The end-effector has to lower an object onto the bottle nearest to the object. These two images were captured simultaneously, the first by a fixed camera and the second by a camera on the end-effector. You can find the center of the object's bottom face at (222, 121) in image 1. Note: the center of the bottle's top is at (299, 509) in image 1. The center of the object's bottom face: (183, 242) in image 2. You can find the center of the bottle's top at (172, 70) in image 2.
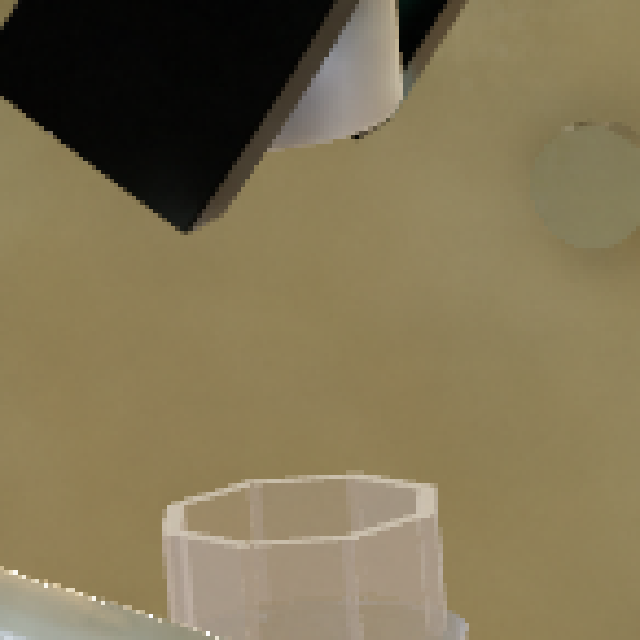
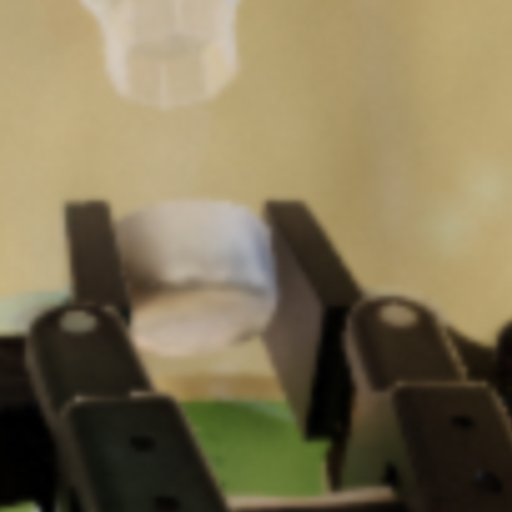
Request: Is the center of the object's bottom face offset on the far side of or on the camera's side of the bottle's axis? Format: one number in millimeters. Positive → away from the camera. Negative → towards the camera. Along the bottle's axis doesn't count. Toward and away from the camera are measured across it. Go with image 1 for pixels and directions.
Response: +1.3
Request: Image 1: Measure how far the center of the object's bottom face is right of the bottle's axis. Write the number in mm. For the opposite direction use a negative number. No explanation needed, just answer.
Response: -3.5
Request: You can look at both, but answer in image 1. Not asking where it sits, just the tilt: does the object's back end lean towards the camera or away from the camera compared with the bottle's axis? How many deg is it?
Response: 1.4° towards
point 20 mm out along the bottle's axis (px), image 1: (279, 264)
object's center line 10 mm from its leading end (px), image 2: (189, 298)
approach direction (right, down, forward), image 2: [0.01, -0.85, 0.52]
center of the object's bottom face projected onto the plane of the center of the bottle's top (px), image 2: (171, 83)
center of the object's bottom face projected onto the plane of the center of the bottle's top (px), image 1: (255, 508)
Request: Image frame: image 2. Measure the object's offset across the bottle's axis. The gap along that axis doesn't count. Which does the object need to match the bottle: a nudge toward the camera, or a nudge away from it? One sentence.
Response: It needs a nudge toward the camera.
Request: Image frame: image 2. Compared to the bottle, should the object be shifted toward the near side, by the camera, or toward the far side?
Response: Toward the near side, 3.7 mm.
